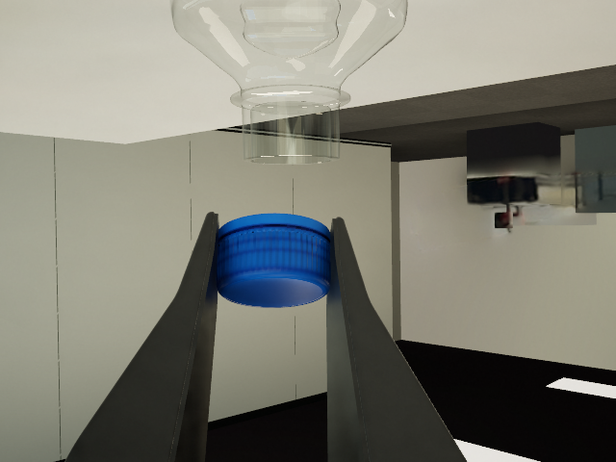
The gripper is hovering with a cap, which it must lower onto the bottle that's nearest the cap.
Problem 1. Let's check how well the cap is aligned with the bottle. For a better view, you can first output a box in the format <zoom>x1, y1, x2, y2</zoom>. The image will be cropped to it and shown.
<zoom>150, 120, 370, 340</zoom>
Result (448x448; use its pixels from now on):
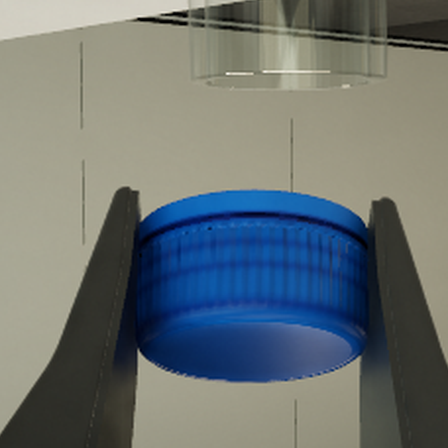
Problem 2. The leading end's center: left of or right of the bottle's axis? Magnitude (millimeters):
5.2 mm left
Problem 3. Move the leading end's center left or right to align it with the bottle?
Right
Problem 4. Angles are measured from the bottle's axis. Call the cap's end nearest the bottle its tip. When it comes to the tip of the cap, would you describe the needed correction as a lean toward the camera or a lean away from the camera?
Toward
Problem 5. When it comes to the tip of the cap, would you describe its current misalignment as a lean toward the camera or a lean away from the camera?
Away
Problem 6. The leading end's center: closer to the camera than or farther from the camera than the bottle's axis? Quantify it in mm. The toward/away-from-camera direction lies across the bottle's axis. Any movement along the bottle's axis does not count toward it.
Unclear from this view: somewhere between 6.0 mm closer and 6.0 mm farther. A closer look or another angle would help.
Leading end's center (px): [252, 237]
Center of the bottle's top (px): [288, 82]
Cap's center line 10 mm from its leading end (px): [252, 306]
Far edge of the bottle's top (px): [287, 91]
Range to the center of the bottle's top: 17.2 cm
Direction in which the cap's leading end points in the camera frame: [-0.03, -0.92, 0.39]
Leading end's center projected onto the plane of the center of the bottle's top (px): [250, 85]
